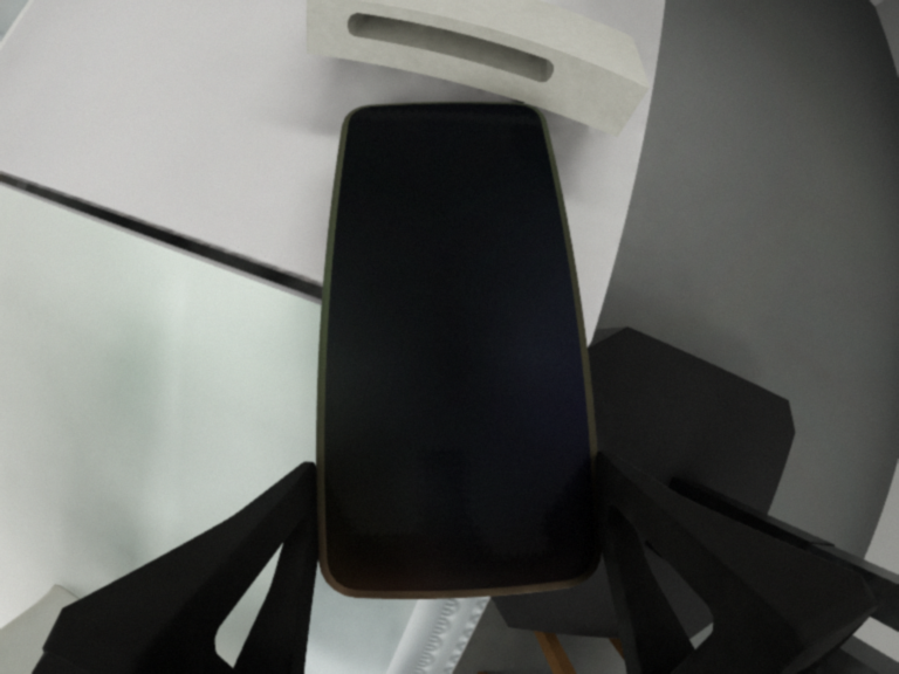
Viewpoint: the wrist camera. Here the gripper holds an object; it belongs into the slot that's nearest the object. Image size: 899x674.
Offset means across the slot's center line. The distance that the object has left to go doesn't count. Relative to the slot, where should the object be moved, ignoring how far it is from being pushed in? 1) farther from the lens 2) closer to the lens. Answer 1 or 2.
2

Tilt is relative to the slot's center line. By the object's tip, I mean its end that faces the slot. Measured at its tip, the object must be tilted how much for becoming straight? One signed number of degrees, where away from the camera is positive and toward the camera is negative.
+4°

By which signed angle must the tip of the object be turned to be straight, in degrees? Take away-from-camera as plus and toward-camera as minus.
+4°

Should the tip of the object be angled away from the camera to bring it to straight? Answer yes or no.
yes

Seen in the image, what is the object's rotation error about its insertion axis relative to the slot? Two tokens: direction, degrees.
anticlockwise 10

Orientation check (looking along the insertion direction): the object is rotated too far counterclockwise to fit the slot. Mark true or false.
True

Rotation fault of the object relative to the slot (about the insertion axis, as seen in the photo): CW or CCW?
CCW

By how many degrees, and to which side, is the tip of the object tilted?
14° to the left

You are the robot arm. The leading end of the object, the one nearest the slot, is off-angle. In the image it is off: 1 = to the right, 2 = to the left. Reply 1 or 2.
2

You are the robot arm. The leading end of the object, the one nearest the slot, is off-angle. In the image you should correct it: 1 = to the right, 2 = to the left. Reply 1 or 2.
1
